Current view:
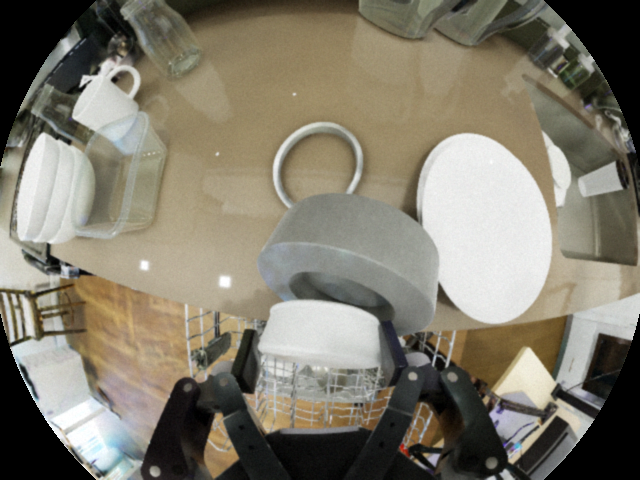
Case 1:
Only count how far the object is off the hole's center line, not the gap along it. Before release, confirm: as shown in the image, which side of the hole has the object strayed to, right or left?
Left
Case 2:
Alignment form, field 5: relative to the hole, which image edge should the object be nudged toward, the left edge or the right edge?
Right edge
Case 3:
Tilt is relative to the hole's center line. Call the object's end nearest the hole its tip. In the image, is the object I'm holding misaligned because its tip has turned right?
No
